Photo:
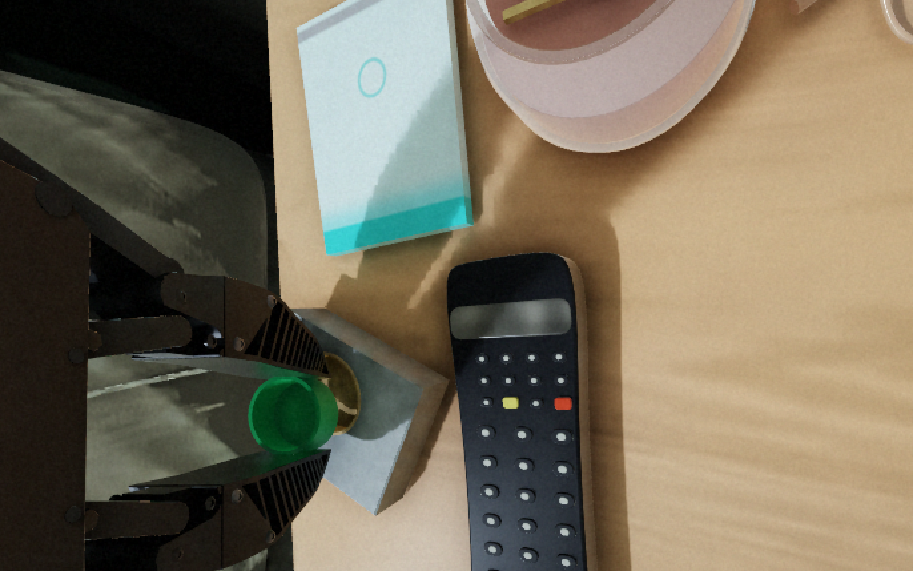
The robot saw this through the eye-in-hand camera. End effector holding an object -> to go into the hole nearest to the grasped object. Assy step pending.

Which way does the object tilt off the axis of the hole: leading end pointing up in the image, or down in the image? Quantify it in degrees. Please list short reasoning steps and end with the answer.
Leading end at (305, 414)
10 mm back along its center line: (291, 414)
If it were straight, that would be at (286, 419)
The difference has a component of 3.4 px up in the image
At about 2.57 px/mm, that's 3.4 / 2.57 = 1.3 mm
Its tail end leans asin(1.3 / 10) = 7° that way, so its leading end points down in the image
Answer: 7 degrees down
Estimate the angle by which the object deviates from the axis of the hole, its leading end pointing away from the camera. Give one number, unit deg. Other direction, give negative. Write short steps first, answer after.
Leading end at (305, 414)
10 mm back along its center line: (291, 414)
If it were straight, that would be at (286, 419)
The difference has a component of 5.2 px closer to the camera
At about 1.79 px/mm, that's 5.2 / 1.79 = 2.9 mm
Its tail end leans asin(2.9 / 10) = 17° that way, so its leading end points farther from the camera
Answer: 17
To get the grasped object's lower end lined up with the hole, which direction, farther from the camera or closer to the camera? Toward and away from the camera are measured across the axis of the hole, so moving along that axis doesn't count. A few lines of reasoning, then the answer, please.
Leading end at (305, 414), hole at (327, 394)
Gap along the axis ≈ 5.8 mm
Pushed straight in, it lands at (316, 411)
Its miss has a component of 14.9 px farther from the camera
Scale that way ≈ 1.76 px/mm
Offset = 14.9 / 1.76 = 8.5 mm
Answer: Closer
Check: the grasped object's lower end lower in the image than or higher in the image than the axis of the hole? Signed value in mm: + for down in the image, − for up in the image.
5.6
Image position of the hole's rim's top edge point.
(316, 356)
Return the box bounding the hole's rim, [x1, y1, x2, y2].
[298, 355, 358, 432]
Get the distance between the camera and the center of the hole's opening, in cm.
19.5 cm
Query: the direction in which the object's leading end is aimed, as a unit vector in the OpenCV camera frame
[0.19, 0.04, 0.98]
